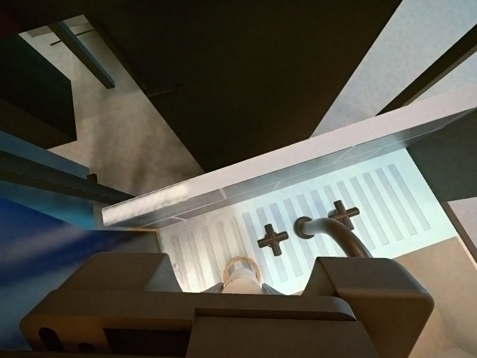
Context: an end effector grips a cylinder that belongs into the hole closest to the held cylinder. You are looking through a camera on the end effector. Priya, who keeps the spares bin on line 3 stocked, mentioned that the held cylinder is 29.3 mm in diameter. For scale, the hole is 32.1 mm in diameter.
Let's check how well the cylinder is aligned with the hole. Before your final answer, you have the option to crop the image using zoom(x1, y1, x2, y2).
zoom(190, 240, 290, 340)
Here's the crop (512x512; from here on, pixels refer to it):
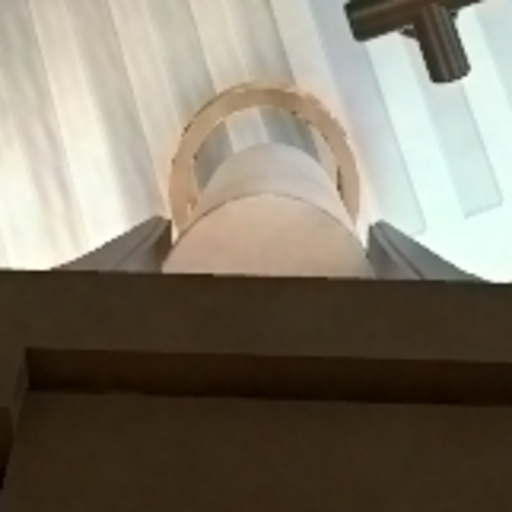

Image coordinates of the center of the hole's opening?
(264, 189)

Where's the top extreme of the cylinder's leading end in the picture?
(270, 142)

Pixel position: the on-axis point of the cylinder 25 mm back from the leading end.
(270, 241)

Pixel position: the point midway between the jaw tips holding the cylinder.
(260, 244)

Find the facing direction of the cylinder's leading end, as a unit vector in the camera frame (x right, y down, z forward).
[0.02, 0.35, 0.94]

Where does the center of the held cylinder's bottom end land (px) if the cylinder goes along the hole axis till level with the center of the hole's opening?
(271, 214)

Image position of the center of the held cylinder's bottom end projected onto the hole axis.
(264, 195)

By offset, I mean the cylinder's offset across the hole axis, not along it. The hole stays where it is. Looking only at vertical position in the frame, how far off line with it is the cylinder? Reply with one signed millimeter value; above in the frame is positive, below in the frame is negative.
-5 mm

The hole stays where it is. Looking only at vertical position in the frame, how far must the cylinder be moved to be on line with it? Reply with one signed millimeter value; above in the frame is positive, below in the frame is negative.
+5 mm

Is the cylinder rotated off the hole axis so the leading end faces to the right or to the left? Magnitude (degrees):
0°

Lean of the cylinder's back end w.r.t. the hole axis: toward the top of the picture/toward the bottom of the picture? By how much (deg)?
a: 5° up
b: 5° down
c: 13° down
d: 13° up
a
